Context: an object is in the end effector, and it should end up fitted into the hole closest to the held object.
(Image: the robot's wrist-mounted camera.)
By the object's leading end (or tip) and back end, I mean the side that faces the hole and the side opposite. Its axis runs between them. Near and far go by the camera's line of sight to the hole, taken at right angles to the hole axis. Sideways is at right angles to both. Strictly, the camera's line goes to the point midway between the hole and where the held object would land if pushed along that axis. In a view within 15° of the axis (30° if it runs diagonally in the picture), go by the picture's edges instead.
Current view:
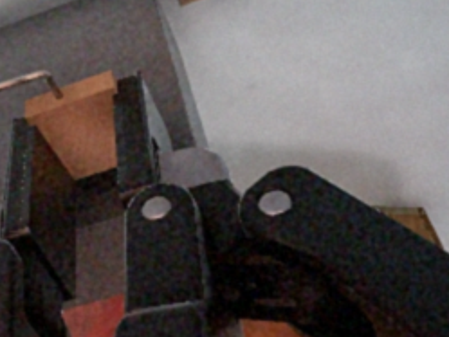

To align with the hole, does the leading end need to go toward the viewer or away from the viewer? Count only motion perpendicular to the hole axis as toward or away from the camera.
Toward

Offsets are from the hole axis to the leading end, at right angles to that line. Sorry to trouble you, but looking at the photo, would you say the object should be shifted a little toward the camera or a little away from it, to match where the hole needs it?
toward

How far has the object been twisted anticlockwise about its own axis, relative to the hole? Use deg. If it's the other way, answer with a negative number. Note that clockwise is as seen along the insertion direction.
-1

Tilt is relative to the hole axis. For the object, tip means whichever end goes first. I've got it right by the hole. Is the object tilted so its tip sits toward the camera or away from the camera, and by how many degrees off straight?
Tip toward the camera, 5°

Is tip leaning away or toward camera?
toward

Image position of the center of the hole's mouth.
(116, 172)

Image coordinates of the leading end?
(109, 159)

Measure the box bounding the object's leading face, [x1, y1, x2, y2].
[69, 137, 152, 181]

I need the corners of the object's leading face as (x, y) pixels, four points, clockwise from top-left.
(69, 163), (148, 137), (152, 155), (70, 181)

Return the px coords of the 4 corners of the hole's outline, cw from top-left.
(68, 172), (160, 142), (167, 173), (71, 203)

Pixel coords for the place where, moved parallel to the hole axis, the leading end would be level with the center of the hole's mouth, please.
(114, 166)

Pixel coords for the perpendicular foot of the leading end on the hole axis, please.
(111, 165)

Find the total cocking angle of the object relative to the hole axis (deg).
5
